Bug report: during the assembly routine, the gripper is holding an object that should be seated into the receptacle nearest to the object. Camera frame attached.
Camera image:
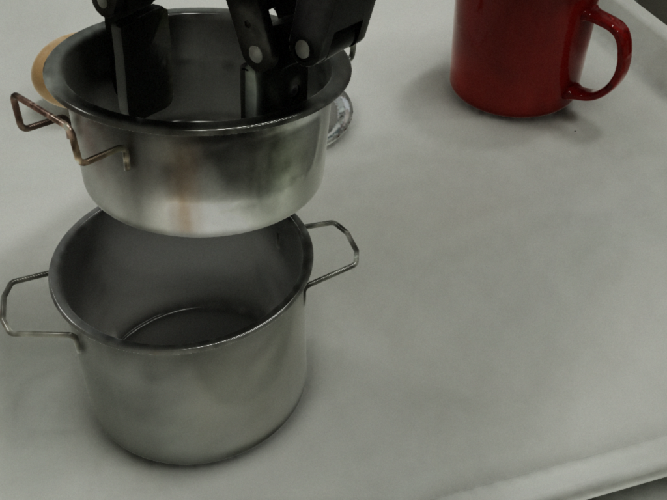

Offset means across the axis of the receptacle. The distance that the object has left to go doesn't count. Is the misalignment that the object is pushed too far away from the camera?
Yes
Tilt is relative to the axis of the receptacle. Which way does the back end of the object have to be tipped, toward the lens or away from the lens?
Toward the lens
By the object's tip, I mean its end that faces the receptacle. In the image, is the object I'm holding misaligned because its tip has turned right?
No
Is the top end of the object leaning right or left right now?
Right
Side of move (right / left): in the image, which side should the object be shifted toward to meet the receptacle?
Left
